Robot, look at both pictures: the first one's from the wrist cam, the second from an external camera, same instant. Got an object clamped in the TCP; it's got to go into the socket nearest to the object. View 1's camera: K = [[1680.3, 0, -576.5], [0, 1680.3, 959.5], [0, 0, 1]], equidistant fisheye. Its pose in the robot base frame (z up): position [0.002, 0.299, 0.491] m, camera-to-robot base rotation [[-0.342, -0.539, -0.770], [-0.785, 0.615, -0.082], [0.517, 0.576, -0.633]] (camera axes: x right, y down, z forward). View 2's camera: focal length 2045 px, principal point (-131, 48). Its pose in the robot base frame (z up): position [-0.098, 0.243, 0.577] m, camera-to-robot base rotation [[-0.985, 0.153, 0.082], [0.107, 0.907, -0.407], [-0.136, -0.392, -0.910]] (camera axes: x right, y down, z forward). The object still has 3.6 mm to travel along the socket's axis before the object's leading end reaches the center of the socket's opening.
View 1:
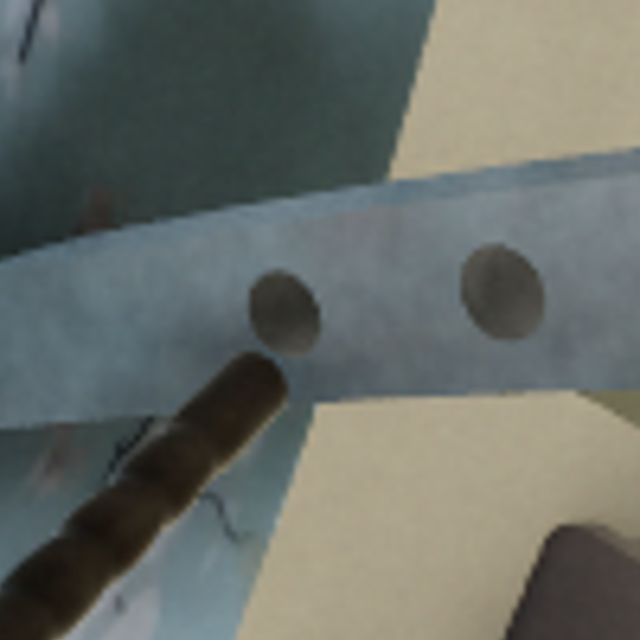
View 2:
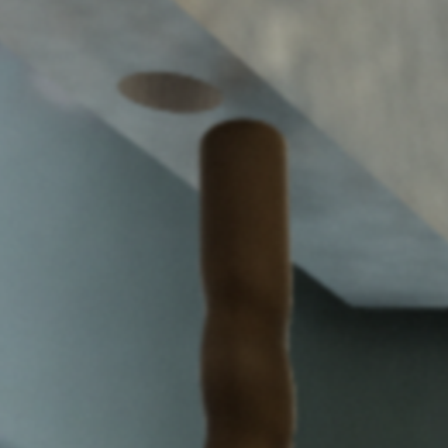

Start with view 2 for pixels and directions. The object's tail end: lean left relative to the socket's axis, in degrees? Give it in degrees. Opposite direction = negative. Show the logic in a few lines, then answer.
Leading end at (242, 137)
10 mm back along its center line: (244, 235)
If it were straight, that would be at (229, 243)
The difference has a component of 12.6 px right
At about 11.73 px/mm, that's 12.6 / 11.73 = 1.1 mm
Its tail end leans asin(1.1 / 10) = 6° that way, so its leading end points left
Answer: -6
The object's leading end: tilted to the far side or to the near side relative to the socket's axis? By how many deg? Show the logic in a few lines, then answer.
If it were straight, the object would be seen about 69° from end-on
It's seen about 58° from end-on
Its tail end leans 69 - 58 = 11° to the near side, so its leading end points to the far side
Answer: far side, 11°
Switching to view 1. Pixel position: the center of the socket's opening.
(284, 314)
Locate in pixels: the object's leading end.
(259, 380)
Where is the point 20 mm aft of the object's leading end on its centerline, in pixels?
(179, 462)
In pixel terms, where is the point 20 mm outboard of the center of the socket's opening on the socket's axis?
(174, 355)
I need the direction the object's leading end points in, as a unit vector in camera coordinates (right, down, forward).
[0.71, -0.62, 0.34]
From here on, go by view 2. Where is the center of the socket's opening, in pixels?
(170, 92)
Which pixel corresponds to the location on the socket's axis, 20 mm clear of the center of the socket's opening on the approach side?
(141, 304)
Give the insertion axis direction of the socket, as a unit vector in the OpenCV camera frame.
[0.18, -0.91, 0.37]
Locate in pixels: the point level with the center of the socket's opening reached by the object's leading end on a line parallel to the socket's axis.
(247, 99)
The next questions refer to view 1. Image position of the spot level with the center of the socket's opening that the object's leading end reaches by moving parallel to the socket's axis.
(277, 373)
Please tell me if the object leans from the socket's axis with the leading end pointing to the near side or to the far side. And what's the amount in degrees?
far side, 5°
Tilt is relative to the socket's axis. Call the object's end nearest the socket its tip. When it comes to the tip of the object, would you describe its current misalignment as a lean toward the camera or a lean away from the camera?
Away
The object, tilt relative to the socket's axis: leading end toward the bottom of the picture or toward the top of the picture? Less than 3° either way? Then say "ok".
up
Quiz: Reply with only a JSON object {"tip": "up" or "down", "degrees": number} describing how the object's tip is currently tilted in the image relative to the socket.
{"tip": "up", "degrees": 13}
